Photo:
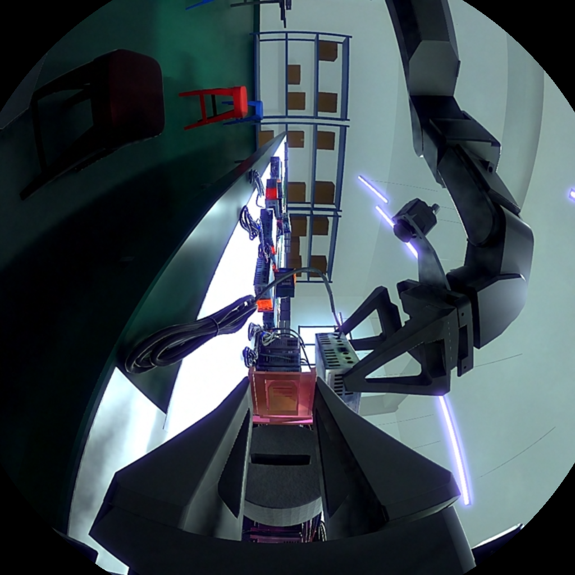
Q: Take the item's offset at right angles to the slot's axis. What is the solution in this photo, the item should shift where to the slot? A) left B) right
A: A

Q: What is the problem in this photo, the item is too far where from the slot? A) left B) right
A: B

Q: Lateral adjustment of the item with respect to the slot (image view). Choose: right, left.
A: Left

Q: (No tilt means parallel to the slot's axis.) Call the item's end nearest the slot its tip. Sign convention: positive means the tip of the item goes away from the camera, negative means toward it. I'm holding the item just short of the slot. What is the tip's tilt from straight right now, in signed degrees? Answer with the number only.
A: 11

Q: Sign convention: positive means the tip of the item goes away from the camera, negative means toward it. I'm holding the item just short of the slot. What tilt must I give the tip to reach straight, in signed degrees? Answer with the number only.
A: -11

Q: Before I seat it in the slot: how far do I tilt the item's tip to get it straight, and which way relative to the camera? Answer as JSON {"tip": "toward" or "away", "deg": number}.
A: {"tip": "toward", "deg": 11}
